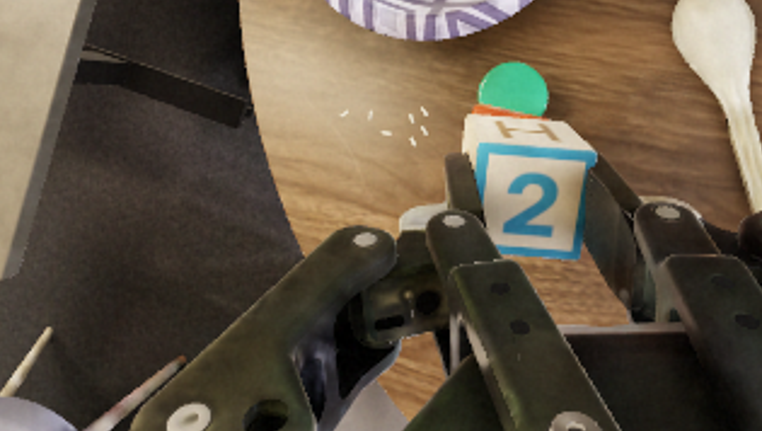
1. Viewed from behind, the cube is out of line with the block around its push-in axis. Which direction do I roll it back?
Clockwise
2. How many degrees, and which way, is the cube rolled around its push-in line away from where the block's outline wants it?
8° counterclockwise.
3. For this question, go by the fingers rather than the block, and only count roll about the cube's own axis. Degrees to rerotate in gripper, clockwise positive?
-7°
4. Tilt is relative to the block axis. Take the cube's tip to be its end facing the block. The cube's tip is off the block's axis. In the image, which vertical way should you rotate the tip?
Down
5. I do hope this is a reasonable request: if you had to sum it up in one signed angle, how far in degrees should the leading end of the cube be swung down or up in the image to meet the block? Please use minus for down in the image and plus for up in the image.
-12°
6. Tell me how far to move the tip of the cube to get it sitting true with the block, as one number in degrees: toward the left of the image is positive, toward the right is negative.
-8°
